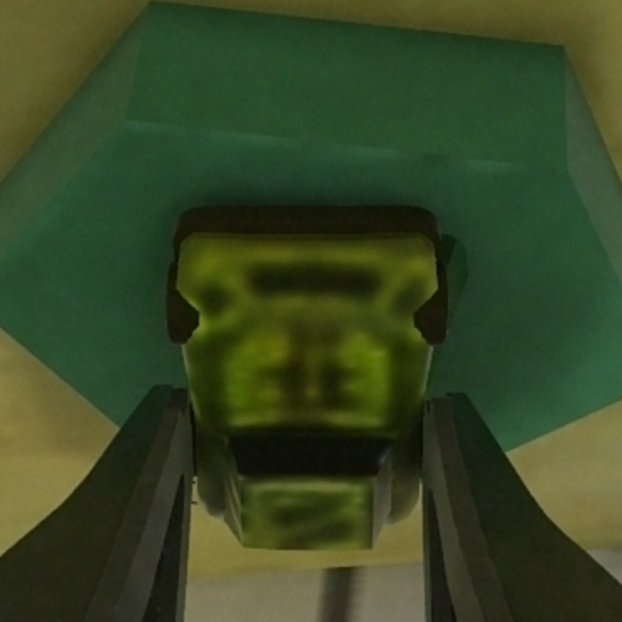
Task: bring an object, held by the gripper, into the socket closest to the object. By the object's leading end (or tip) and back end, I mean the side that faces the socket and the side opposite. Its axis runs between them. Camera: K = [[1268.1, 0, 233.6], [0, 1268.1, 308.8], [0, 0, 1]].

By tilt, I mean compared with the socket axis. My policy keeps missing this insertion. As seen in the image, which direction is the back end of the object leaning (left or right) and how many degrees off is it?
Right, 4 degrees

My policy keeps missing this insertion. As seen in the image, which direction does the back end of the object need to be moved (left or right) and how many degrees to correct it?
Left, 4 degrees

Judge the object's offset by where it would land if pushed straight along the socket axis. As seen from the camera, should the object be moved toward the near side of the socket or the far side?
far

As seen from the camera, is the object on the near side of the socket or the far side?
near

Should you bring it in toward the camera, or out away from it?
Out away from it

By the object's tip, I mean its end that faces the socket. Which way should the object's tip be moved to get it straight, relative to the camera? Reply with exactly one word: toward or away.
toward

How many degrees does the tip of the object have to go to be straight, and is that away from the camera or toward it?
8°, toward the camera

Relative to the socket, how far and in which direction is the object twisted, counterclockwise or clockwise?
It's twisted 6° counterclockwise.

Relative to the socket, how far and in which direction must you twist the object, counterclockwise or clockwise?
Twist it 6° clockwise.

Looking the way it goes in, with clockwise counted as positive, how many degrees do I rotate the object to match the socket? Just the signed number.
+6
